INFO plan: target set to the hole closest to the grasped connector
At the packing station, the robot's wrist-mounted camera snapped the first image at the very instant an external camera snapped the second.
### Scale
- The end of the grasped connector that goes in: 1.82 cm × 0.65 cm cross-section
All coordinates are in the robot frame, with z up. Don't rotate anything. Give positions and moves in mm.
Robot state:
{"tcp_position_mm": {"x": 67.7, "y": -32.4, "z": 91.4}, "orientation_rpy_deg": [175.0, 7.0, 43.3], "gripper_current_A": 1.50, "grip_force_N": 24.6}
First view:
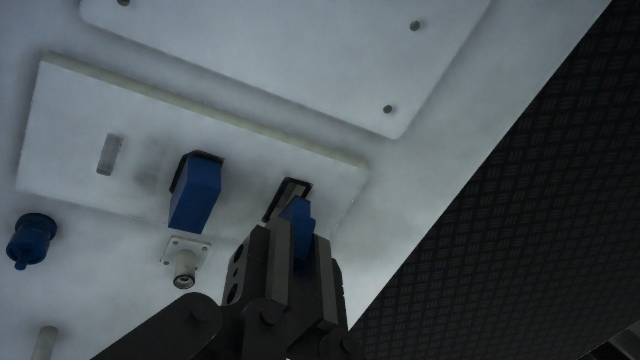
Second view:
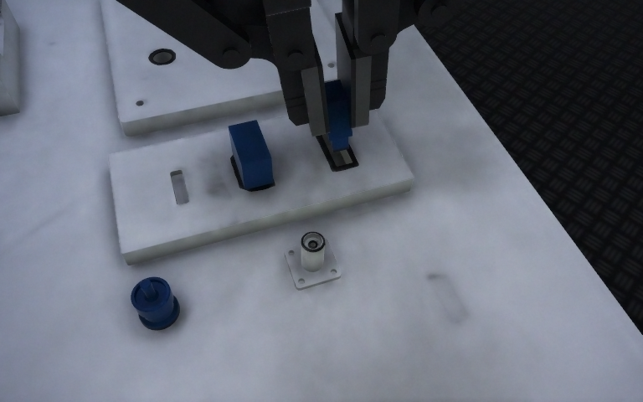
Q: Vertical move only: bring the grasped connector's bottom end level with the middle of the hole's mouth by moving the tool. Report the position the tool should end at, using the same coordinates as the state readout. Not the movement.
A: {"x": 67.7, "y": -32.4, "z": 83.6}
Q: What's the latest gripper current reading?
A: 1.50 A
